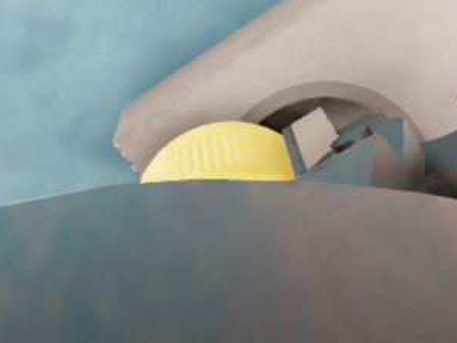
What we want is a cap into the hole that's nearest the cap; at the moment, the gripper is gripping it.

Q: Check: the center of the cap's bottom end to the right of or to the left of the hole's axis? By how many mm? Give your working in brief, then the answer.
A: Leading end at (230, 212), hole at (324, 189)
Gap along the axis ≈ 4.4 mm
Pushed straight in, it lands at (230, 202)
Its miss has a component of 95.1 px to the left
Scale that way ≈ 6.37 px/mm
Offset = 95.1 / 6.37 = 14.9 mm
Final answer: 14.9 mm left
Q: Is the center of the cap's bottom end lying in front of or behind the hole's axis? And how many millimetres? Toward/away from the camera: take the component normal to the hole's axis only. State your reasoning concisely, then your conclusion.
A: Leading end at (230, 212), hole at (324, 189)
Gap along the axis ≈ 4.4 mm
Pushed straight in, it lands at (230, 202)
Its miss has a component of 3.3 px away from the viewer
Scale that way ≈ 5.98 px/mm
Offset = 3.3 / 5.98 = 0.6 mm
Final answer: 0.6 mm behind
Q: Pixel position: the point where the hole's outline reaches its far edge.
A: (332, 276)
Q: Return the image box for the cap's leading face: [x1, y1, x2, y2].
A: [134, 121, 323, 299]
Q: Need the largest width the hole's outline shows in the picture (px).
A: 191
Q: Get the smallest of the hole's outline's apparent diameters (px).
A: 178
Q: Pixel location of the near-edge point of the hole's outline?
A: (315, 97)
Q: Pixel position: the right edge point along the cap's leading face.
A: (323, 200)
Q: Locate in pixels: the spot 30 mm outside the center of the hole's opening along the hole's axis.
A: (341, 267)
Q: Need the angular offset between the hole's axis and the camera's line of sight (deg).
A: 21
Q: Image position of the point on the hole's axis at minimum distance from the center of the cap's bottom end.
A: (326, 198)
